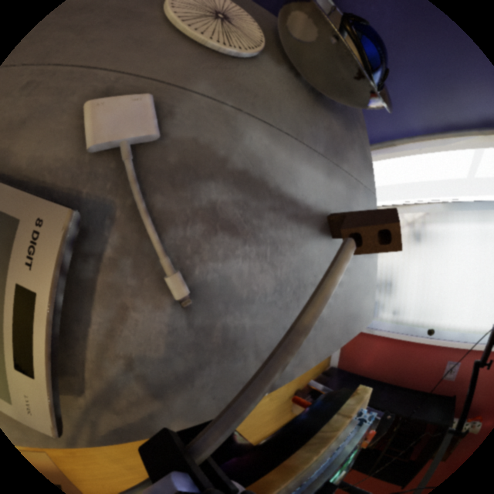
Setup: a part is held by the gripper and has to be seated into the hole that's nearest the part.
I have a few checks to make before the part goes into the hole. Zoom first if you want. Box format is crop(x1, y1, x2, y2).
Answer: crop(290, 190, 390, 290)
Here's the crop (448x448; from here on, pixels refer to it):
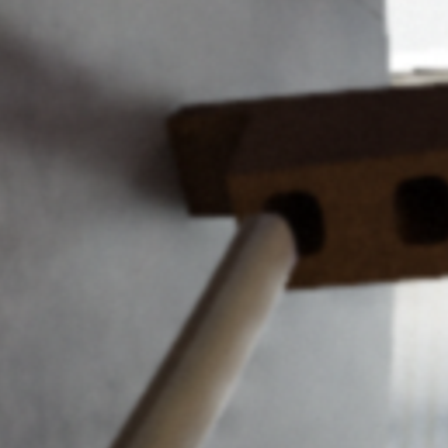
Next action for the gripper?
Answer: Swing the part's back end 7.7° right and 13.3° to the near side, pivoting on its leading end. Move the part 3.0 mm right and 4.4 mm to the far side. Then push it straight in.
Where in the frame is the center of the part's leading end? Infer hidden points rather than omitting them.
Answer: [270, 238]
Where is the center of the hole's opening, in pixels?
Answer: [293, 224]
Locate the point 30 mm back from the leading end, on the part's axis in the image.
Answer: [200, 363]
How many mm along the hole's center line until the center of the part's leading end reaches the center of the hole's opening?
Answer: 15.6 mm
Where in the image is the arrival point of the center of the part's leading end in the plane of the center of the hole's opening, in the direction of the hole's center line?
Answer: [283, 197]
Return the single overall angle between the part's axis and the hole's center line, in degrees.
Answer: 15.3°
